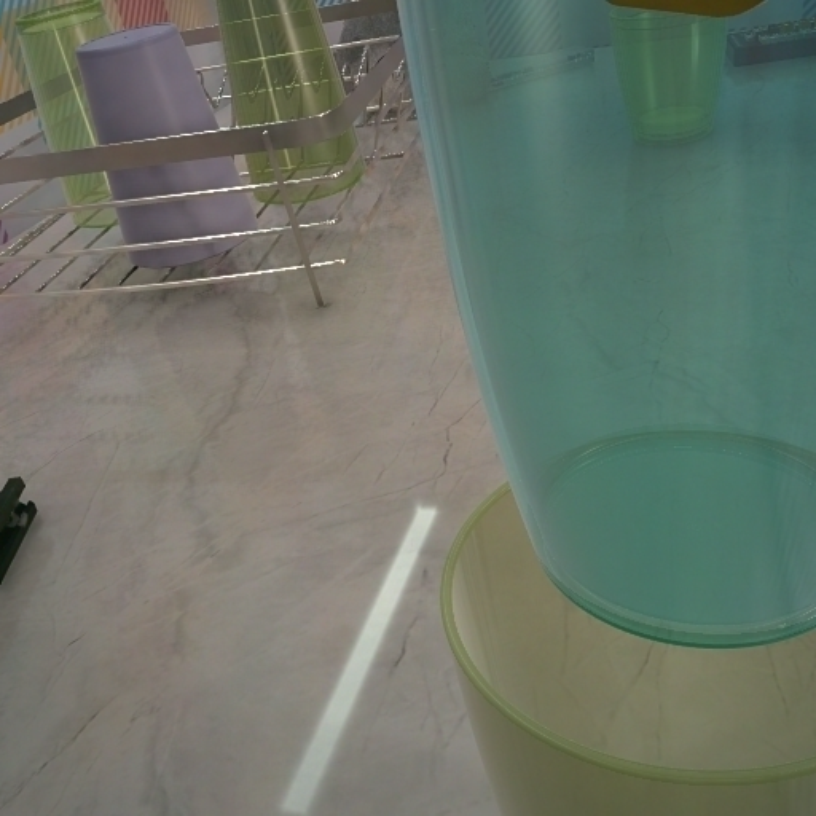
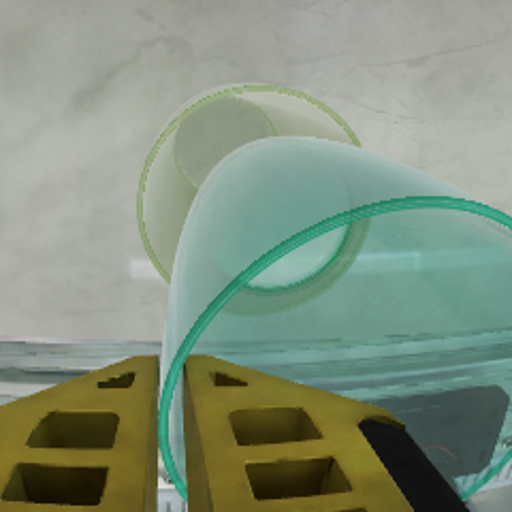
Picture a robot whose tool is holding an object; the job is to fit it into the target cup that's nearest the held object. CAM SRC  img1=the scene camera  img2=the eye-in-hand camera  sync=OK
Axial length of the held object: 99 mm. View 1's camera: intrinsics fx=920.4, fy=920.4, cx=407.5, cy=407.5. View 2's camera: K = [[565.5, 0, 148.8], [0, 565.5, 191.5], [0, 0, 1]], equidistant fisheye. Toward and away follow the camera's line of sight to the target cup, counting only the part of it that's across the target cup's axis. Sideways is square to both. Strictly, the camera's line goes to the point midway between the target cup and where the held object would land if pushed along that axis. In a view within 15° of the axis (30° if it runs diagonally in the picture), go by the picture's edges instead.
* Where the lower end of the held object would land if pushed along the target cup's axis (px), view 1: [693, 548]
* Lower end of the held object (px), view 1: [693, 534]
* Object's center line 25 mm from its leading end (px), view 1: [698, 404]
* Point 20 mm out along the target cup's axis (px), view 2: [269, 228]
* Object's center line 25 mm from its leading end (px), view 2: [292, 246]
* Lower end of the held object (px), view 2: [274, 215]
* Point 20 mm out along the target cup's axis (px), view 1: [678, 467]
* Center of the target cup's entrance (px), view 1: [681, 566]
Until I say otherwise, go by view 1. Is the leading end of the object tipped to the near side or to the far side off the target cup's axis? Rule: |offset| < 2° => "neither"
neither
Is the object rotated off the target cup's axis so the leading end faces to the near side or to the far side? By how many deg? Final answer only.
Near side, 1°
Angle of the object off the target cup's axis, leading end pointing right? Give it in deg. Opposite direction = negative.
-3
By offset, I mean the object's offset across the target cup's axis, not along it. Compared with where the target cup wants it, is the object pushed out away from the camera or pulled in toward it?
Pushed out
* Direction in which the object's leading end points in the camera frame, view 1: [0.12, 0.85, 0.51]
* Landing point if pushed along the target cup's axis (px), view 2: [273, 213]
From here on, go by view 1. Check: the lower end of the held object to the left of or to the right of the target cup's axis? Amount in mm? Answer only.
Right, 2.0 mm
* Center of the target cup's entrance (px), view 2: [259, 208]
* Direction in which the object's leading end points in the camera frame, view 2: [0.01, -0.30, 0.95]
